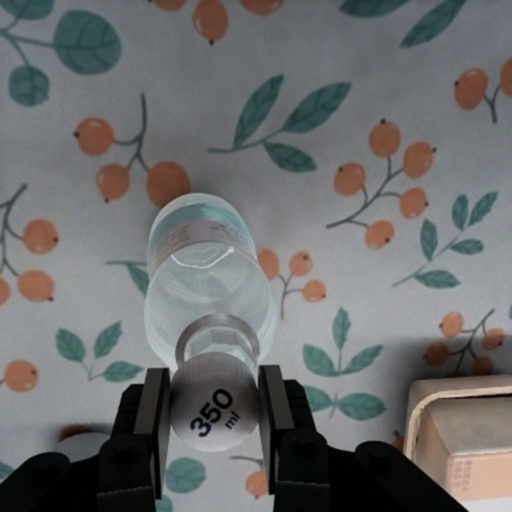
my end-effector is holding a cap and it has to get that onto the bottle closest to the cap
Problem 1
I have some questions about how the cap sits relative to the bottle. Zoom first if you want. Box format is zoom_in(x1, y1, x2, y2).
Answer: zoom_in(140, 310, 280, 450)
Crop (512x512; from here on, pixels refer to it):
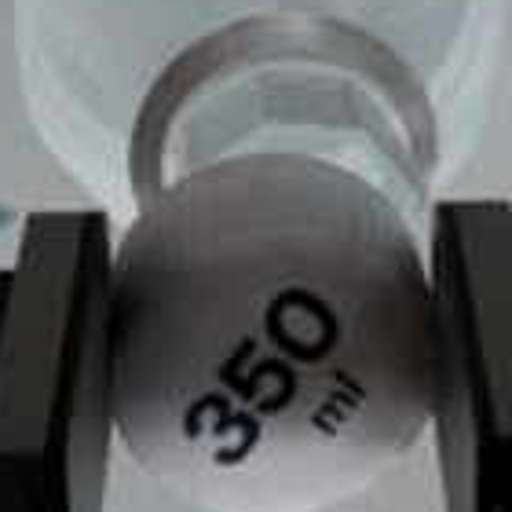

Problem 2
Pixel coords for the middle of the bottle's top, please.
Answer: (297, 228)

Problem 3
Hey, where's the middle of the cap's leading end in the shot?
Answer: (266, 295)

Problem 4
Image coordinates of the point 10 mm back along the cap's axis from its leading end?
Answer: (273, 352)

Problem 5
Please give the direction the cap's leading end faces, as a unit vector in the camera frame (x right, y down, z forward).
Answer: [-0.14, -0.29, 0.95]

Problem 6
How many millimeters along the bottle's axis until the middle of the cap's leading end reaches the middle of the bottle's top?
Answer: 10.2 mm

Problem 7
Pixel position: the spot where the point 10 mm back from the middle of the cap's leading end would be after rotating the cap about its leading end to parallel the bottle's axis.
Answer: (274, 357)

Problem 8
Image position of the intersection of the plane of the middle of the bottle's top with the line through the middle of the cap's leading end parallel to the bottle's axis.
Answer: (258, 237)

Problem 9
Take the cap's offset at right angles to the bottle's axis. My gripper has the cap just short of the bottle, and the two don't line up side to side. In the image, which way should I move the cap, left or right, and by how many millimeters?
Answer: Right, 3.8 mm

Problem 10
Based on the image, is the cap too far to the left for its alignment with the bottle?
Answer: Yes

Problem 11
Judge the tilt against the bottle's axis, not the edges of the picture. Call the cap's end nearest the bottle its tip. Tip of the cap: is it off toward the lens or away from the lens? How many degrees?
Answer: Away from the lens, 3°

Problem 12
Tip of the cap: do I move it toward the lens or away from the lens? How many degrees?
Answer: Toward the lens, 3°

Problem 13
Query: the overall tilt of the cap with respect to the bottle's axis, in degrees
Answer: 3
